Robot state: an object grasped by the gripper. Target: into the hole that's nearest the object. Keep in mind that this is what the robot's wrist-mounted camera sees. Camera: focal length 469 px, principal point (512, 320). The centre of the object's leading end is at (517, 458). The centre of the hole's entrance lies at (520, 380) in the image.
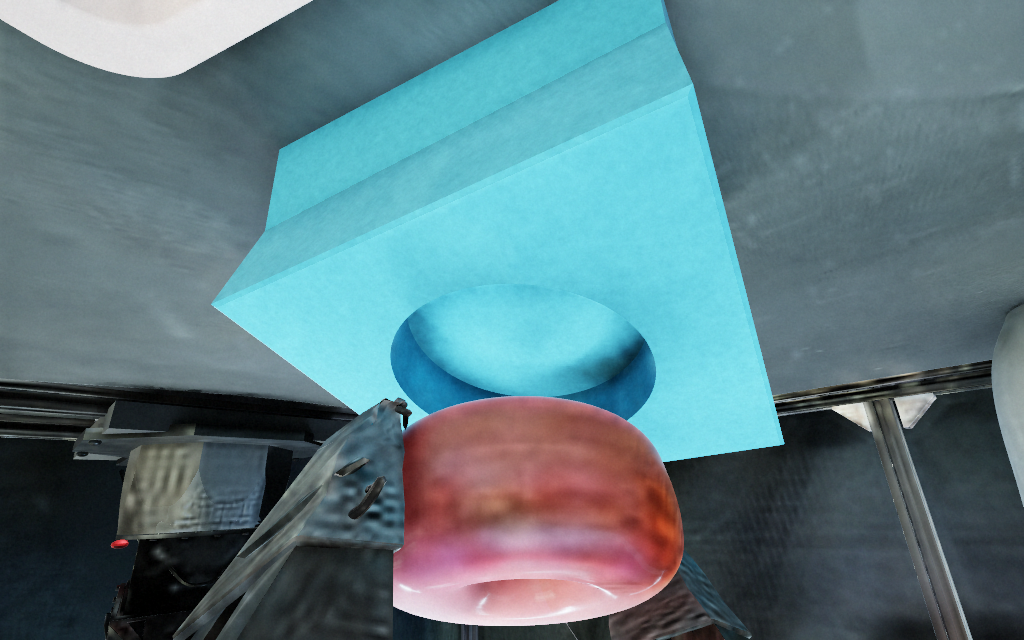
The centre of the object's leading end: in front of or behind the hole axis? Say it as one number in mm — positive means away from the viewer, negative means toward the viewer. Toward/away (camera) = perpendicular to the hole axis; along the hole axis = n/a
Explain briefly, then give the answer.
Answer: Leading end at (517, 458), hole at (520, 380)
Gap along the axis ≈ 20.0 mm
Pushed straight in, it lands at (524, 380)
Its miss has a component of 0.1 px toward the viewer
Scale that way ≈ 2.45 px/mm
Offset = 0.1 / 2.45 = 0.0 mm
Answer: 0.0

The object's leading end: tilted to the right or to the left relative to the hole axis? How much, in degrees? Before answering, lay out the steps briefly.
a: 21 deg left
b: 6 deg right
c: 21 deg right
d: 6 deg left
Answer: Leading end at (517, 458)
20 mm back along its center line: (520, 561)
If it were straight, that would be at (508, 560)
The difference has a component of 12.3 px to the right
At about 5.52 px/mm, that's 12.3 / 5.52 = 2.2 mm
Its back end leans asin(2.2 / 20) = 6° that way, so its leading end points to the left
Answer: d

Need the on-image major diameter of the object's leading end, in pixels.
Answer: 248 px

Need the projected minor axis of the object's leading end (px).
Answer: 116 px

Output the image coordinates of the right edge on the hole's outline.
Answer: (651, 392)

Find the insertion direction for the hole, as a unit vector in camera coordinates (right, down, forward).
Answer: [0.09, -0.73, 0.68]

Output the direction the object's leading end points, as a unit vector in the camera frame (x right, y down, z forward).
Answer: [-0.02, -0.74, 0.68]

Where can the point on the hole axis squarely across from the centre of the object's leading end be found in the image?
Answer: (513, 457)
